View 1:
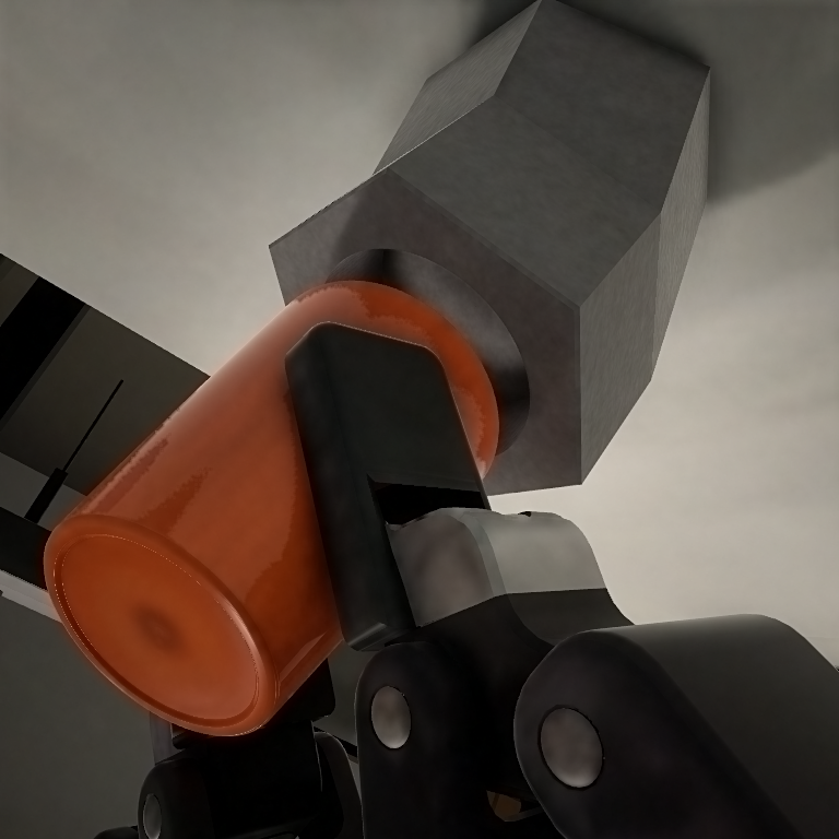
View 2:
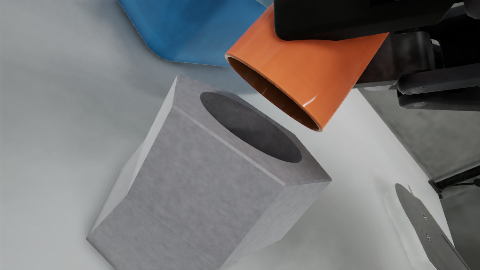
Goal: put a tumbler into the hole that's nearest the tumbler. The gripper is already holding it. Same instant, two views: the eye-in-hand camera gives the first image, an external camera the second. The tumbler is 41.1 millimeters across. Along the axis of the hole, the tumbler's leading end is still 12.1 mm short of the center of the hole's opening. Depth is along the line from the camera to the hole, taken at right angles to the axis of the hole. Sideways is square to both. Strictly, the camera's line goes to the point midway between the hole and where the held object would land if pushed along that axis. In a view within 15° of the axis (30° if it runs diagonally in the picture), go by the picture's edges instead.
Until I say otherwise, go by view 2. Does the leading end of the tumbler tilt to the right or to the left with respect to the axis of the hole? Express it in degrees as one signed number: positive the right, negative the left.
-5
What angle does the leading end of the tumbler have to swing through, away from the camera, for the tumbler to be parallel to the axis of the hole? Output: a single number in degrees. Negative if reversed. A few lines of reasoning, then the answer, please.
If it were straight, the tumbler would be seen about 84° from end-on
It's seen about 97° from end-on
Its back end leans 97 - 84 = 13° further from the camera, so its leading end points nearer to the camera
Final answer: 13
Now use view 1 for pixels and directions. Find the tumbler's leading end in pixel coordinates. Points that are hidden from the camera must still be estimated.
(376, 403)
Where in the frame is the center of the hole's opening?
(418, 363)
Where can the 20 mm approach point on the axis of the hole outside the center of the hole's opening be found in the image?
(346, 433)
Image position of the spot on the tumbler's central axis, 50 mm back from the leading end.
(169, 617)
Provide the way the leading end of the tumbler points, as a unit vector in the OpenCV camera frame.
[0.41, -0.48, 0.78]
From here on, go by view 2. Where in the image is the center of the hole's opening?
(252, 124)
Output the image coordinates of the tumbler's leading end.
(271, 95)
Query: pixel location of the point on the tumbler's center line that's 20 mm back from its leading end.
(309, 47)
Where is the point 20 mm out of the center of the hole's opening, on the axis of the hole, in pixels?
(285, 75)
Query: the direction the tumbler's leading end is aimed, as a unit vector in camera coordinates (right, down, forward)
[-0.62, 0.78, 0.09]
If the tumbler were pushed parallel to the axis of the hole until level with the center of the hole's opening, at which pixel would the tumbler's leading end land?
(252, 124)
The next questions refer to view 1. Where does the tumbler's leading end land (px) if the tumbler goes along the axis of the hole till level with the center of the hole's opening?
(418, 362)
